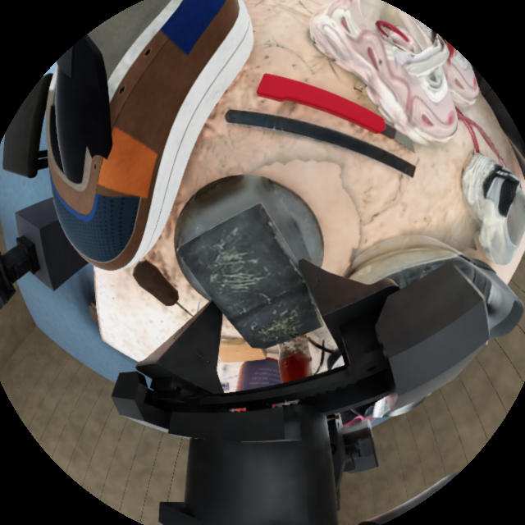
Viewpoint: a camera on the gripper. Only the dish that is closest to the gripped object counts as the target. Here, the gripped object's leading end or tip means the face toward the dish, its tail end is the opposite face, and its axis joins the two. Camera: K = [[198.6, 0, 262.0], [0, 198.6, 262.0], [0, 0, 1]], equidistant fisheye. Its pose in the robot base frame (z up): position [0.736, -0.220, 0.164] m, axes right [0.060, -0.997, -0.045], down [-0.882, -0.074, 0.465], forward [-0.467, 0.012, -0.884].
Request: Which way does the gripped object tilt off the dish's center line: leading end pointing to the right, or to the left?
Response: right

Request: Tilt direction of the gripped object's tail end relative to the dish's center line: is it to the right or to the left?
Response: left

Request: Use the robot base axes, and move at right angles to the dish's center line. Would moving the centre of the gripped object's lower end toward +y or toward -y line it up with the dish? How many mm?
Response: +y, 13 mm

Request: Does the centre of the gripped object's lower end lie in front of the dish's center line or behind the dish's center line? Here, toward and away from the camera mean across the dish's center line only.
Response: behind

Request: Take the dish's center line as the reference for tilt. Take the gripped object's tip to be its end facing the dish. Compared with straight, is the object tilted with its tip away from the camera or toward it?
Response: It's tilted with its tip away from the camera.

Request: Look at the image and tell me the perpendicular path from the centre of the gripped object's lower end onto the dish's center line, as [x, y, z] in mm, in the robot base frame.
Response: [7.0, 12.9, 0.0]

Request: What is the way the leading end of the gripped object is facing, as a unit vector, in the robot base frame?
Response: [-0.06, -0.04, -1.00]

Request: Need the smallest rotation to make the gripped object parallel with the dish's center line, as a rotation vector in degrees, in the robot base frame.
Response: [2, -3, 0]

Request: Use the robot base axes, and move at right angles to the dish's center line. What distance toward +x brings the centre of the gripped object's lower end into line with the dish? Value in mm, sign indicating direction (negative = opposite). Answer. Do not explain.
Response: 7
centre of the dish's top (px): [245, 256]
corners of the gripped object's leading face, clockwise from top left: [181, 244], [261, 195], [326, 317], [255, 343]
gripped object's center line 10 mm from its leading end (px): [256, 291]
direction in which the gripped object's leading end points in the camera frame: [0.08, -0.41, 0.91]
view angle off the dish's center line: 27 degrees
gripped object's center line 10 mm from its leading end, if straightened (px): [256, 292]
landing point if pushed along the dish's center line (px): [260, 264]
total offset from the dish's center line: 15 mm
